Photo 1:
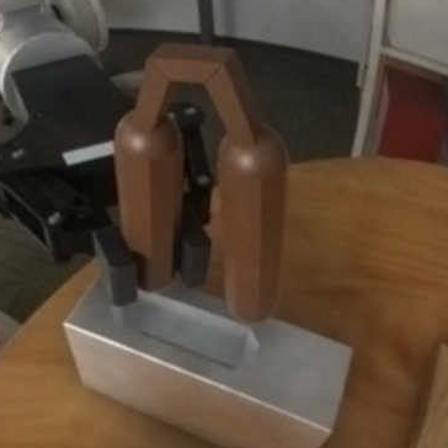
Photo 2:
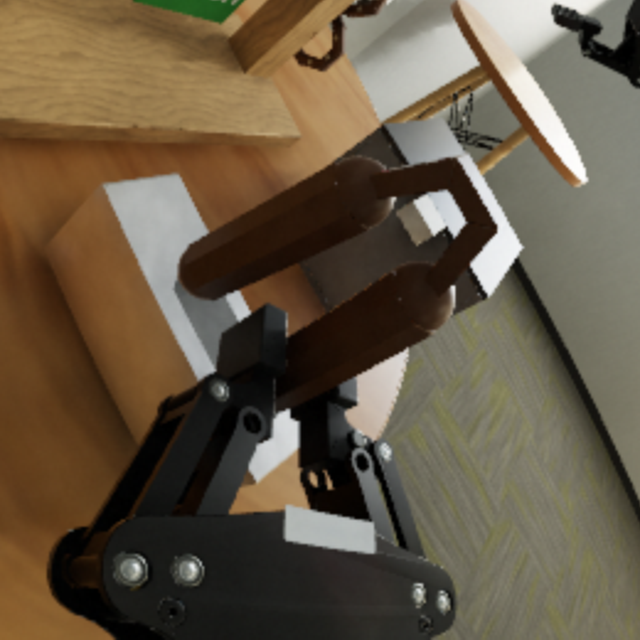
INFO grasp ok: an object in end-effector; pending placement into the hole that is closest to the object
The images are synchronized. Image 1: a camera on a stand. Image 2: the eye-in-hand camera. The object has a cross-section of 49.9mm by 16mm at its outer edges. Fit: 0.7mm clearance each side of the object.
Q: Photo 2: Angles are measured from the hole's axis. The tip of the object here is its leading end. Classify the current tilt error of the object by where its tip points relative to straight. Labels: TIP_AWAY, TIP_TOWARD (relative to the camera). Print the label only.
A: TIP_TOWARD
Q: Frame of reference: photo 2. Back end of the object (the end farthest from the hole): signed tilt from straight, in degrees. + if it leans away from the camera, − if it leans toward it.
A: 1.8°
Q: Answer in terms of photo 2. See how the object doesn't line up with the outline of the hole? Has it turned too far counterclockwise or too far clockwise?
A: counterclockwise
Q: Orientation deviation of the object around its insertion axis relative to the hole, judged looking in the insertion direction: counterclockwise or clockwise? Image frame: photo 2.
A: counterclockwise
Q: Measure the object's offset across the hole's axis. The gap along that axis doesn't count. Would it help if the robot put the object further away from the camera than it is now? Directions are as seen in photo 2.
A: Yes
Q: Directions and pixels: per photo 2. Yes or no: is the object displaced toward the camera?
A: Yes
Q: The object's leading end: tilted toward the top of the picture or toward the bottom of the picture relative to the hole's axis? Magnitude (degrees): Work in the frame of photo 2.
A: 1.1 degrees up
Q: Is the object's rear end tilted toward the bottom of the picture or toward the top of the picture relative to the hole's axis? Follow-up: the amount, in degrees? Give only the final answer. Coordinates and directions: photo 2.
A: 1.1 degrees down
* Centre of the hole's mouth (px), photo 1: [182, 325]
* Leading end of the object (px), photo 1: [200, 298]
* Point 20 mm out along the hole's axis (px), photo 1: [184, 285]
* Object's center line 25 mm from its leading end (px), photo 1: [201, 243]
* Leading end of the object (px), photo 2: [219, 337]
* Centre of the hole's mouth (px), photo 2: [227, 345]
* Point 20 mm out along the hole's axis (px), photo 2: [273, 320]
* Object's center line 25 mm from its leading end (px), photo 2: [283, 303]
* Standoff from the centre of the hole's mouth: 7 mm
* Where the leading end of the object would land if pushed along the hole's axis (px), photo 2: [204, 344]
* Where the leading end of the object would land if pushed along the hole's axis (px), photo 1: [199, 311]
